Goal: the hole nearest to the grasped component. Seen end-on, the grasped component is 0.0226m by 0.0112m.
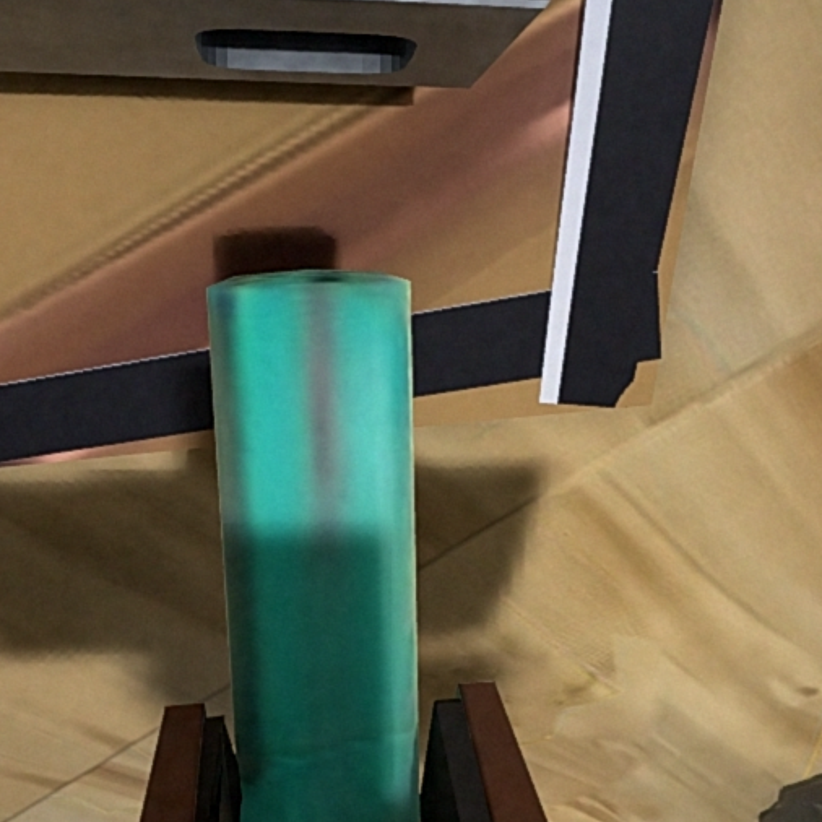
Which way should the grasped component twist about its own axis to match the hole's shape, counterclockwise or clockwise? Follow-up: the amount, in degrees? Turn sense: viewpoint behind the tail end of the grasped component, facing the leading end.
clockwise, 6 degrees
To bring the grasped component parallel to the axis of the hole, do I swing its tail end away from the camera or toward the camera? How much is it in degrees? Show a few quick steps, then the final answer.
Leading end at (309, 269)
50 mm back along its center line: (325, 678)
If it were straight, that would be at (311, 683)
The difference has a component of 4.7 px away from the camera
At about 4.54 px/mm, that's 4.7 / 4.54 = 1.0 mm
Its tail end leans asin(1.0 / 50) = 1° that way, so its leading end points toward the camera
=> toward, 1 degree
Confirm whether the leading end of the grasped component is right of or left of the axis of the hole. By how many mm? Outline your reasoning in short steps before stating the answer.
Leading end at (309, 269), hole at (306, 53)
Gap along the axis ≈ 23.4 mm
Pushed straight in, it lands at (308, 52)
Its miss has a component of 2.2 px right
Scale that way ≈ 9.18 px/mm
Offset = 2.2 / 9.18 = 0.2 mm
=> right, 0.2 mm
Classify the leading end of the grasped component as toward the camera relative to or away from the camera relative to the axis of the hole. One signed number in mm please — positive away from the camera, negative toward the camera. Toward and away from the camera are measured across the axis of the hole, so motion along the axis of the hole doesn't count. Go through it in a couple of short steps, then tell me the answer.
Leading end at (309, 269), hole at (306, 53)
Gap along the axis ≈ 23.4 mm
Pushed straight in, it lands at (308, 52)
Its miss has a component of 1.1 px toward the camera
Scale that way ≈ 3.3 px/mm
Offset = 1.1 / 3.3 = 0.3 mm
=> -0.3
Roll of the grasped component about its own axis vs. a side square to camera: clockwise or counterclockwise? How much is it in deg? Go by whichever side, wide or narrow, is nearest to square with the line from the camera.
counterclockwise, 3 degrees
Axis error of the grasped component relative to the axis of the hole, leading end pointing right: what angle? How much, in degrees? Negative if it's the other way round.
-2
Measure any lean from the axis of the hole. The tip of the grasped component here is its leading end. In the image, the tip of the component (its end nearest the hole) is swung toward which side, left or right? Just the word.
left
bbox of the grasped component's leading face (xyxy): [204, 265, 408, 273]
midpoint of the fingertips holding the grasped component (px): (333, 761)
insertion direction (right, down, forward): [0.00, -0.99, -0.12]
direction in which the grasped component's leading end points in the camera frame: [-0.03, -0.99, -0.15]
